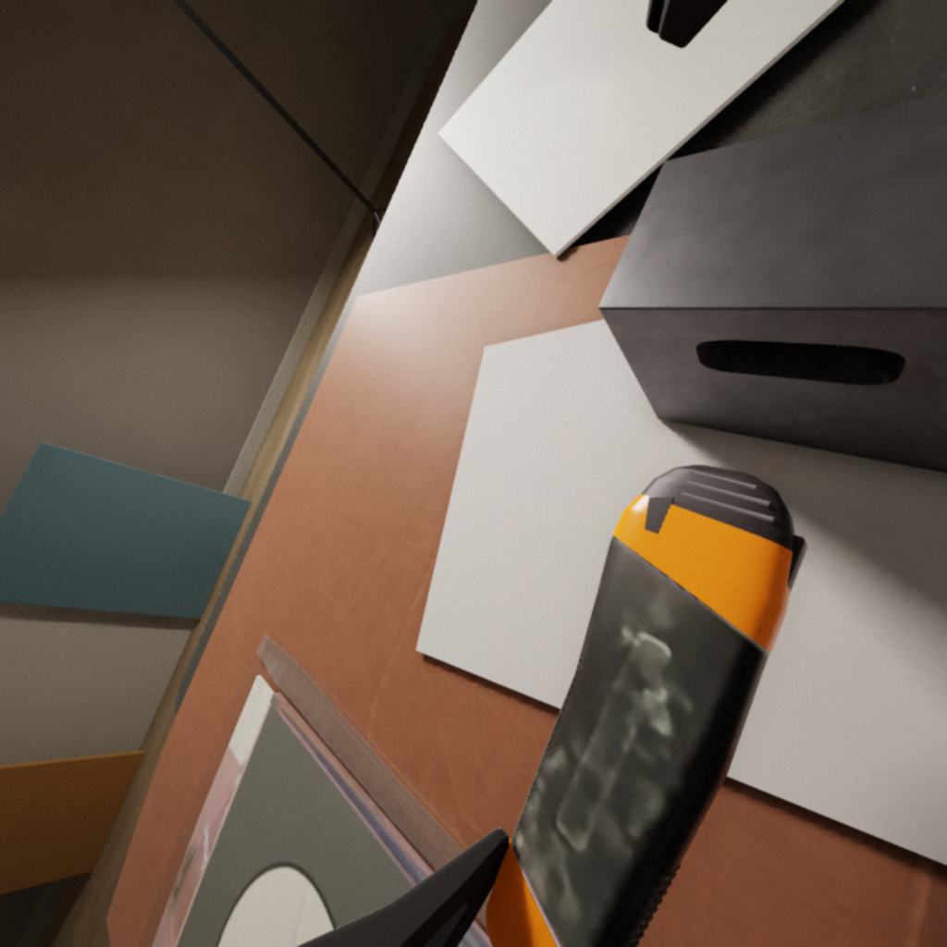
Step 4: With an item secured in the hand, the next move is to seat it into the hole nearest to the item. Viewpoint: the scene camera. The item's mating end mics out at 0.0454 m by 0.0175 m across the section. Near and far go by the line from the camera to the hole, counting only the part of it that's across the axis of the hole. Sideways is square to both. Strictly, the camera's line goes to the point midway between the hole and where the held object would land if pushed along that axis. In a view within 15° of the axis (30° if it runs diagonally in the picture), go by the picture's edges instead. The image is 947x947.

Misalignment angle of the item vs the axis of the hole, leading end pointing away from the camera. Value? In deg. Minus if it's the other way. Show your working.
If it were straight, the item would be seen about 74° from end-on
It's seen about 73° from end-on
Its tail end leans 74 - 73 = 1° toward the camera, so its leading end points away from the camera
Answer: 1

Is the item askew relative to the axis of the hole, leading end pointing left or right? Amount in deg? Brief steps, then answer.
Leading end at (726, 476)
50 mm back along its center line: (660, 639)
If it were straight, that would be at (658, 638)
The difference has a component of 1.9 px right
At about 4.22 px/mm, that's 1.9 / 4.22 = 0.5 mm
Its tail end leans asin(0.5 / 50) = 1° that way, so its leading end points left
Answer: 1° left

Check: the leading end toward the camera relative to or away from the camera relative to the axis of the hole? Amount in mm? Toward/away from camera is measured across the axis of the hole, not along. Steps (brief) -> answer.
Leading end at (726, 476), hole at (786, 361)
Gap along the axis ≈ 35.1 mm
Pushed straight in, it lands at (772, 367)
Its miss has a component of 8.3 px away from the camera
Scale that way ≈ 1.92 px/mm
Offset = 8.3 / 1.92 = 4.3 mm
Answer: 4.3 mm away

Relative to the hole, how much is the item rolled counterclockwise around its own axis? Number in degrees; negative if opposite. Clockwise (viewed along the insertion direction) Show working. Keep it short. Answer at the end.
Across its leading end, its midline runs from (684, 467) to (776, 486)
Matched to the hole, that would run from (683, 465) to (777, 488)
So it's rolled about 8° counterclockwise
Answer: 8

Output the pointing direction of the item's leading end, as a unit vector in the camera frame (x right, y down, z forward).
[0.42, -0.90, 0.09]

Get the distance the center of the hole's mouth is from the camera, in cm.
14.4 cm
